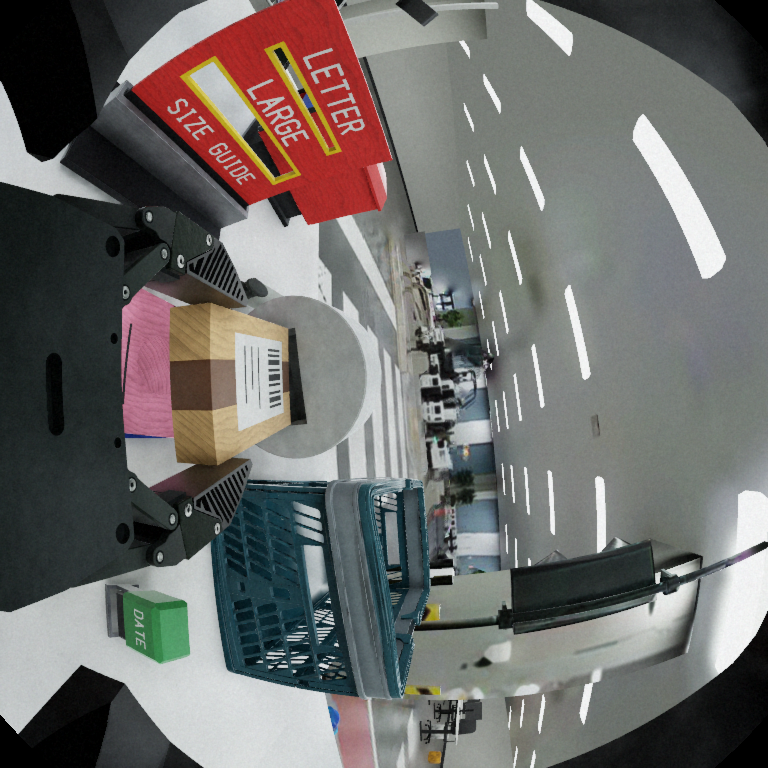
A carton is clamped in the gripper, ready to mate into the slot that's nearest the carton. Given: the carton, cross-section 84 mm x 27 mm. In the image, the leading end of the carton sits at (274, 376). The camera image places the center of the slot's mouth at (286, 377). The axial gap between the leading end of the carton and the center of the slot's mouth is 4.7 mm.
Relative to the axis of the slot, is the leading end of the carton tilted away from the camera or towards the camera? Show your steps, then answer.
If it were straight, the carton would be seen about 30° from end-on
It's seen about 20° from end-on
Its rear end leans 30 - 20 = 10° towards the camera, so its leading end points away from the camera
Answer: Away
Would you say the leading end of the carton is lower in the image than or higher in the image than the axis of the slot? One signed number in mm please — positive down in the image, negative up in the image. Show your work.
Leading end at (274, 376), slot at (286, 377)
Gap along the axis ≈ 4.7 mm
Pushed straight in, it lands at (277, 376)
Its miss has a component of 1.8 px up in the image
Scale that way ≈ 1.13 px/mm
Offset = 1.8 / 1.13 = 1.6 mm
Answer: -1.6
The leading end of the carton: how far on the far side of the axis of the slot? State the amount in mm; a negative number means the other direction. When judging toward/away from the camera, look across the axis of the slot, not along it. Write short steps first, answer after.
Leading end at (274, 376), slot at (286, 377)
Gap along the axis ≈ 4.7 mm
Pushed straight in, it lands at (277, 376)
Its miss has a component of 9.5 px away from the camera
Scale that way ≈ 0.98 px/mm
Offset = 9.5 / 0.98 = 9.7 mm
Answer: 9.7
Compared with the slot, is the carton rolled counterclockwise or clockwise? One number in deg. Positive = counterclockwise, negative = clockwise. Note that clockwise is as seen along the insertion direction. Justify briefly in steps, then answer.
Across its leading end, its midline runs from (273, 329) to (276, 424)
Matched to the slot, that would run from (268, 329) to (281, 423)
So it's rolled about 6° clockwise
Answer: -6
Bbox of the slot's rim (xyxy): [268, 327, 307, 426]
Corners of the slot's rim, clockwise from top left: (268, 333), (295, 327), (307, 424), (279, 426)
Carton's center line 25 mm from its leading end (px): (264, 377)
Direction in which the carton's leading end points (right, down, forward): [0.03, -0.05, 1.00]
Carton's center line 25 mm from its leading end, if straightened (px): (259, 377)
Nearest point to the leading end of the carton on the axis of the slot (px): (284, 377)
